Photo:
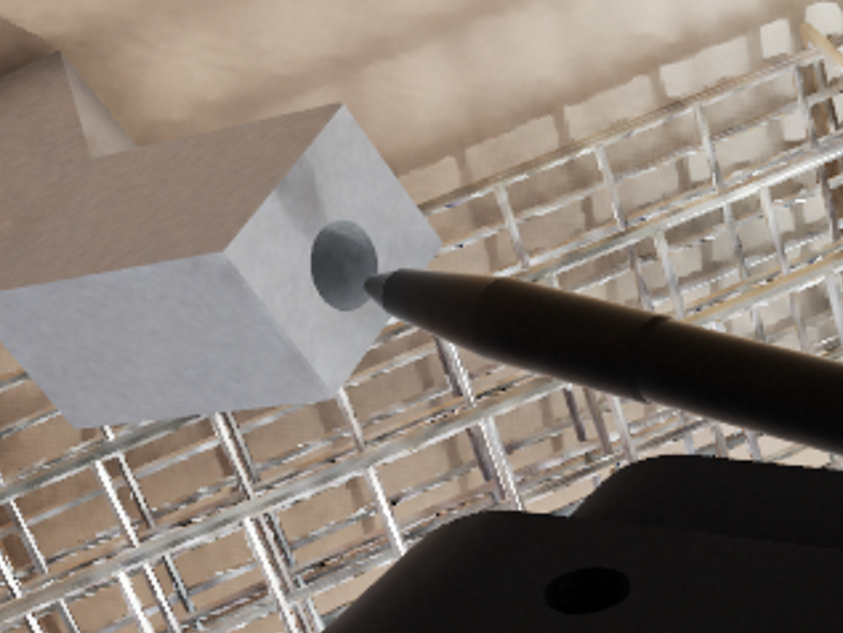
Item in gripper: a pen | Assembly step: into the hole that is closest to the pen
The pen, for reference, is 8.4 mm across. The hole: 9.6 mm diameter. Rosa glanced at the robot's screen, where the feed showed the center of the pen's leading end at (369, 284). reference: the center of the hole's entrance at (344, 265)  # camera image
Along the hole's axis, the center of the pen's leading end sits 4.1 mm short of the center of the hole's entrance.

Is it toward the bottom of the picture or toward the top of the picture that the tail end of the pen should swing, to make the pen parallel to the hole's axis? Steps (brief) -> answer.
Leading end at (369, 284)
50 mm back along its center line: (733, 384)
If it were straight, that would be at (753, 224)
The difference has a component of 153.7 px toward the bottom of the picture
At about 11.25 px/mm, that's 153.7 / 11.25 = 13.7 mm
Its tail end leans asin(13.7 / 50) = 16° that way, so its leading end points toward the top of the picture
Final answer: Up
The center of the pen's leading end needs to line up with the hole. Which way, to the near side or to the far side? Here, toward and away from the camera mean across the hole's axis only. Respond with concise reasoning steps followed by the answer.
Leading end at (369, 284), hole at (344, 265)
Gap along the axis ≈ 4.1 mm
Pushed straight in, it lands at (341, 289)
Its miss has a component of 6.2 px to the near side
Scale that way ≈ 7.11 px/mm
Offset = 6.2 / 7.11 = 0.9 mm
Final answer: Far side
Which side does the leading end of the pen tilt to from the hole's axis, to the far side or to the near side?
Far side
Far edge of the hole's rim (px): (378, 260)
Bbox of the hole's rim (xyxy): [310, 219, 378, 311]
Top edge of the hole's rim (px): (338, 219)
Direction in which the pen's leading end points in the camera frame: [-0.76, -0.09, 0.64]
